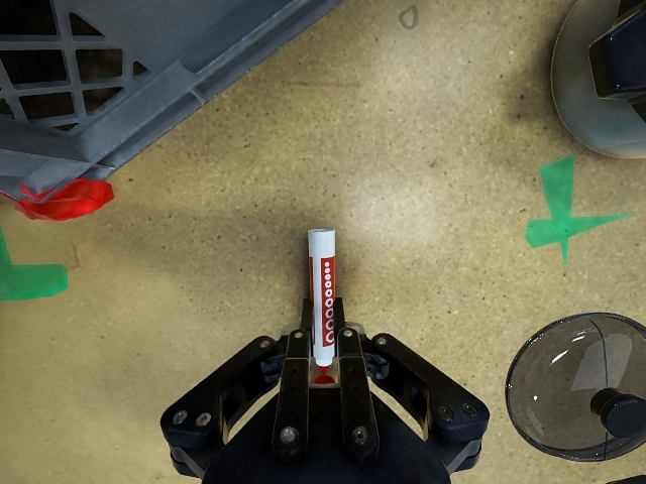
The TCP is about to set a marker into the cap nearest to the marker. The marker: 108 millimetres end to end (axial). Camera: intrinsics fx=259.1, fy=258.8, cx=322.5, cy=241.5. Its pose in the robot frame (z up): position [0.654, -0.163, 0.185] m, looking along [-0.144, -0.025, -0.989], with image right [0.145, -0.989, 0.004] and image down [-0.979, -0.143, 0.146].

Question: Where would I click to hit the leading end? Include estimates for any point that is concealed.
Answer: (324, 373)
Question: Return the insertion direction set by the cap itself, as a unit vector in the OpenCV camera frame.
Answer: [0.03, 0.99, 0.15]
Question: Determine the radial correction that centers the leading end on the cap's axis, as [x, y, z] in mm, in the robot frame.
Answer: [0.0, 0.0, 1.6]
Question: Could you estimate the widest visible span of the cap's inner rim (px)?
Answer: 18 px
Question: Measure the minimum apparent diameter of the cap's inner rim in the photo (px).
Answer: 12 px
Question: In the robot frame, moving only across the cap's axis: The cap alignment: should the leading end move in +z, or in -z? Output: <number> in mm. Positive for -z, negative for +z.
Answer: -2
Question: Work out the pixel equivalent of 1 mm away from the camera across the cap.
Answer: 0.9
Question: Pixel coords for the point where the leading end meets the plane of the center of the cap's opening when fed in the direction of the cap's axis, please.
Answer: (324, 380)
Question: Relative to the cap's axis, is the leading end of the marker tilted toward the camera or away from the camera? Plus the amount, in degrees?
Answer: 0°
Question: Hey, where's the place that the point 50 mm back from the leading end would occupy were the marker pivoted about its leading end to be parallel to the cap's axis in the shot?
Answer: (322, 309)
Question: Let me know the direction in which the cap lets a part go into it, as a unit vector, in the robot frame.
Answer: [-0.99, -0.17, 0.00]
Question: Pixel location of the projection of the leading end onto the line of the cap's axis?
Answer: (324, 374)
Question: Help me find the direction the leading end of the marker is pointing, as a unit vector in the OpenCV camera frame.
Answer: [0.02, 0.99, 0.16]
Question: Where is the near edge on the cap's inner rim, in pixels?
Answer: (324, 388)
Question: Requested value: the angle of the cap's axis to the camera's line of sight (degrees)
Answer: 53°
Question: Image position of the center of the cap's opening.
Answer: (324, 382)
